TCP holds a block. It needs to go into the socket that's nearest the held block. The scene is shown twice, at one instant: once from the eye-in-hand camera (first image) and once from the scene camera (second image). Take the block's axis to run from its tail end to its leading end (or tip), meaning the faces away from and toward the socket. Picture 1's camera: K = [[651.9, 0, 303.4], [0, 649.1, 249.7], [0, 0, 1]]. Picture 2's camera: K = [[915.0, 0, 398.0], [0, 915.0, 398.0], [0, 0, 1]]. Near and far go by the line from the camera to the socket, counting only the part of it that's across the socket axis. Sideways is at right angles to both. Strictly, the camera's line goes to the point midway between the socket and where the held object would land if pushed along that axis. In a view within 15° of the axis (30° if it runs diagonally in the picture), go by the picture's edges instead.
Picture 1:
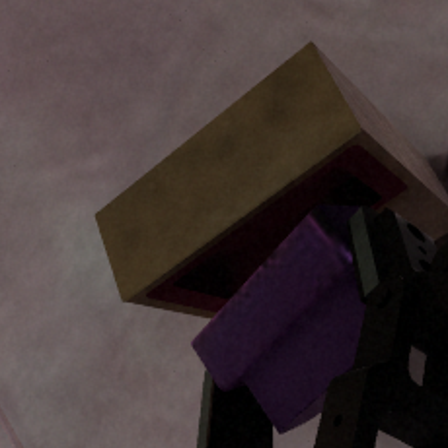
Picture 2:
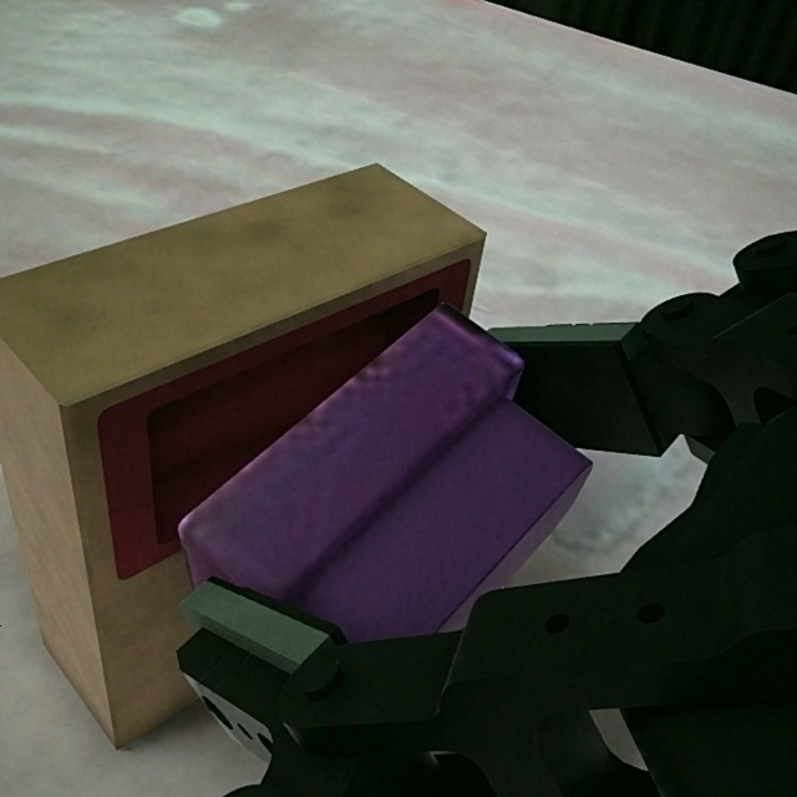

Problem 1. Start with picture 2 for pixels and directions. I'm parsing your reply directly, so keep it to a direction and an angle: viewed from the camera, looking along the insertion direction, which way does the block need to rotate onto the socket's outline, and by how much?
clockwise 11°

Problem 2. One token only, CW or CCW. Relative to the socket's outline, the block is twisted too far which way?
CCW

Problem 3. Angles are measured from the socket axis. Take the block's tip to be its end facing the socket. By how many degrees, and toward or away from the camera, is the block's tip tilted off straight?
12 degrees, toward the camera.

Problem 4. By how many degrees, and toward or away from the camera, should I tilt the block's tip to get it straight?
12 degrees, away from the camera.

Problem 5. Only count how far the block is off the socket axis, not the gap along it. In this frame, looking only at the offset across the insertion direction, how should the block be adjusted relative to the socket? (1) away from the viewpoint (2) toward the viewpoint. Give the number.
1

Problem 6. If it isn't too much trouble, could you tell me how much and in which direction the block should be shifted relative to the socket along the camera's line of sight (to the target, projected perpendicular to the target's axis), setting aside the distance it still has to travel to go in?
4 mm away from the camera

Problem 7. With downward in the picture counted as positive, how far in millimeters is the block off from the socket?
+3 mm

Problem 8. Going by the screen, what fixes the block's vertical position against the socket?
Bring it higher
